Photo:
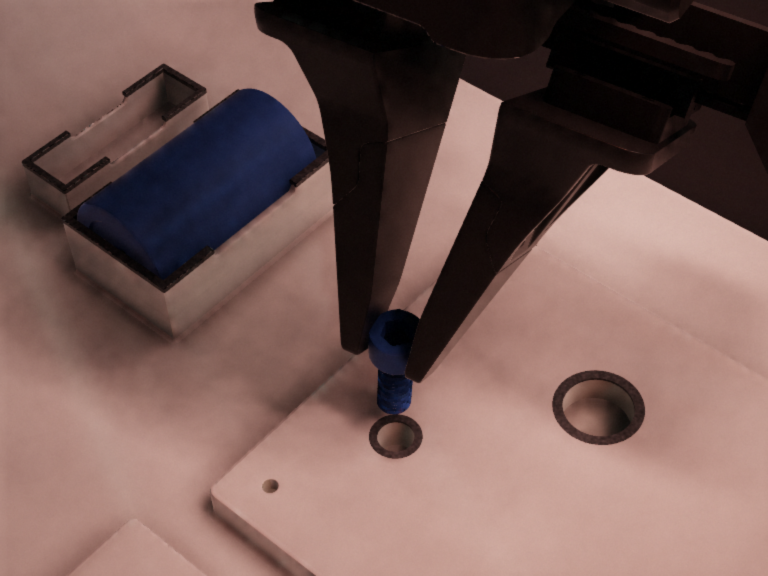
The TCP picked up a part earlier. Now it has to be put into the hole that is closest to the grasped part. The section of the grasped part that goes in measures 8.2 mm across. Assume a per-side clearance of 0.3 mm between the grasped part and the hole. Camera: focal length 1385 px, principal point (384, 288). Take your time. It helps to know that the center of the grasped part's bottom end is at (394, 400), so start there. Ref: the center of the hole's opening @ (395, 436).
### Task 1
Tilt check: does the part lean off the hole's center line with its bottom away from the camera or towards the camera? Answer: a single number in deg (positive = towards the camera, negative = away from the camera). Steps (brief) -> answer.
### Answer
Bottom at (394, 400)
20 mm back along its center line: (396, 351)
If it were straight, that would be at (392, 347)
The difference has a component of 3.5 px towards the camera
At about 3.46 px/mm, that's 3.5 / 3.46 = 1.0 mm
Its upper end leans asin(1.0 / 20) = 3° that way, so its bottom points away from the camera
=> -3
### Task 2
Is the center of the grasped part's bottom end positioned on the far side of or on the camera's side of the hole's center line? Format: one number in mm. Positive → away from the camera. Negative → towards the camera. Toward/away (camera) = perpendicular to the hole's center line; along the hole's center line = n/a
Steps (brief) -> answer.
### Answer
Bottom at (394, 400), hole at (395, 436)
Gap along the axis ≈ 4.0 mm
Pushed straight in, it lands at (394, 410)
Its miss has a component of 25.6 px away from the camera
Scale that way ≈ 3.44 px/mm
Offset = 25.6 / 3.44 = 7.4 mm
=> +7.4
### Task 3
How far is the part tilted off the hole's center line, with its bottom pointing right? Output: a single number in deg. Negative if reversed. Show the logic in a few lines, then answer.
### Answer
Bottom at (394, 400)
20 mm back along its center line: (396, 351)
If it were straight, that would be at (392, 347)
The difference has a component of 3.9 px right
At about 4.42 px/mm, that's 3.9 / 4.42 = 0.9 mm
Its upper end leans asin(0.9 / 20) = 3° that way, so its bottom points left
=> -3
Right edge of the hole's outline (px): (414, 435)
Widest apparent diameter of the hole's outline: 38 px
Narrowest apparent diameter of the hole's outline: 31 px
